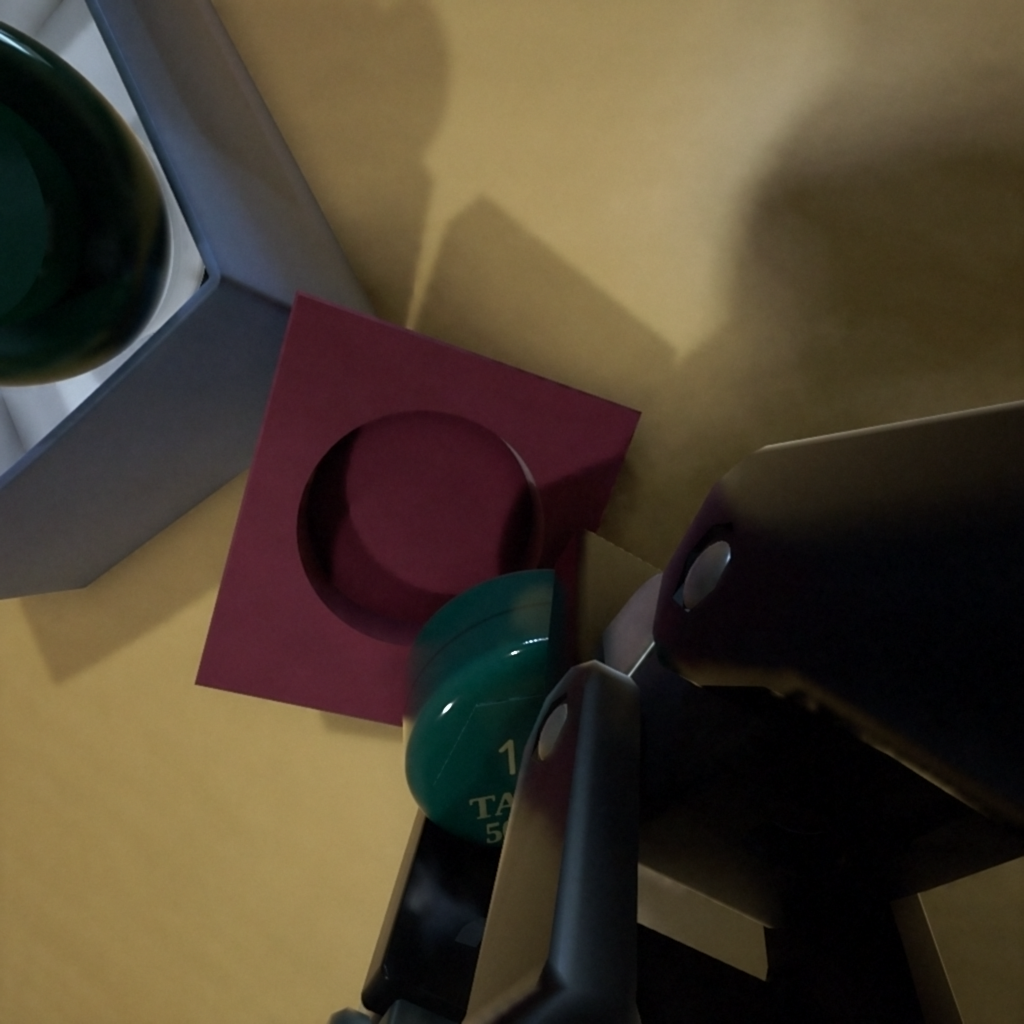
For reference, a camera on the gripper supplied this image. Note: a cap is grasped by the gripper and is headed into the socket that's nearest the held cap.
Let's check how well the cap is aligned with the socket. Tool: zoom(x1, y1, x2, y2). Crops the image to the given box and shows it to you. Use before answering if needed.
zoom(220, 260, 810, 850)
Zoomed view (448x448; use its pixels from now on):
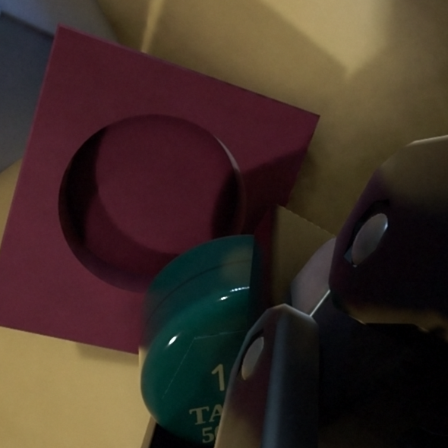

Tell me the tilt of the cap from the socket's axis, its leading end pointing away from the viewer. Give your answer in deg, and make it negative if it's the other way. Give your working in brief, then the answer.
If it were straight, the cap would be seen about 30° from end-on
It's seen about 44° from end-on
Its rear end leans 44 - 30 = 14° away from the viewer, so its leading end points toward the viewer
Final answer: -14

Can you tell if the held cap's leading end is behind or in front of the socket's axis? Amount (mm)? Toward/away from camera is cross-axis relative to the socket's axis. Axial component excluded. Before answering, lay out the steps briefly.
Leading end at (232, 311), socket at (155, 208)
Gap along the axis ≈ 14.8 mm
Pushed straight in, it lands at (221, 282)
Its miss has a component of 88.8 px away from the viewer
Scale that way ≈ 4.0 px/mm
Offset = 88.8 / 4.0 = 22.2 mm
Final answer: Behind, 22.2 mm

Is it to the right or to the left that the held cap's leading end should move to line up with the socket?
Left

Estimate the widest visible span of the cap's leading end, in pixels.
188 px

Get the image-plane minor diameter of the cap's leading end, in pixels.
139 px

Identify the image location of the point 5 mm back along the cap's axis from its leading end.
(237, 328)

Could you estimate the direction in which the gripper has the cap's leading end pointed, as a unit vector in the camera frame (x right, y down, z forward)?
[-0.19, -0.46, 0.87]

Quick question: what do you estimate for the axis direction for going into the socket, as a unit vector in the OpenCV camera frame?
[-0.16, -0.24, 0.96]

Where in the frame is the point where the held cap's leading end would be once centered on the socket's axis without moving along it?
(156, 228)
